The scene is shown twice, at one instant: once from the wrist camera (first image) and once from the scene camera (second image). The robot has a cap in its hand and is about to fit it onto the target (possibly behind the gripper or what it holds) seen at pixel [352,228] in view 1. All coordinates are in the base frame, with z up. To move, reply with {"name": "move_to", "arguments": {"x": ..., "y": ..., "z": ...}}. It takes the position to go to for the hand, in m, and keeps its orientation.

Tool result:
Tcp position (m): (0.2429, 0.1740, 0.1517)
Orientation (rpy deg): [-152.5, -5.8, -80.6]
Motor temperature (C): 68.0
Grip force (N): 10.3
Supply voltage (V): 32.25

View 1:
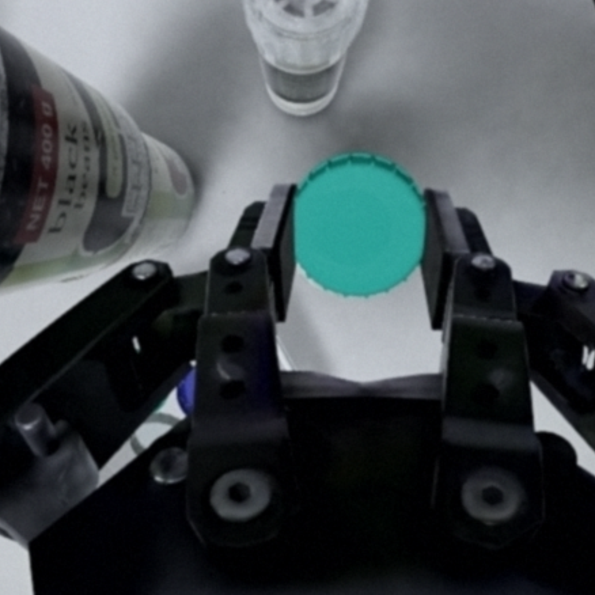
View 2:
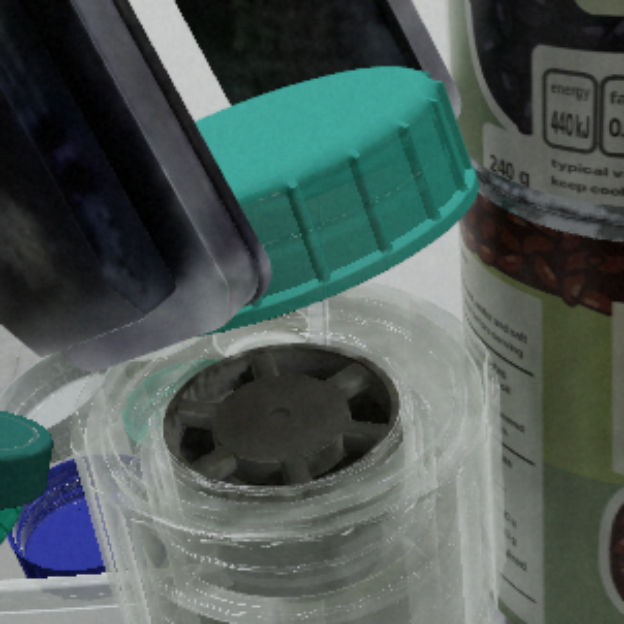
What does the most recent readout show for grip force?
10.3 N
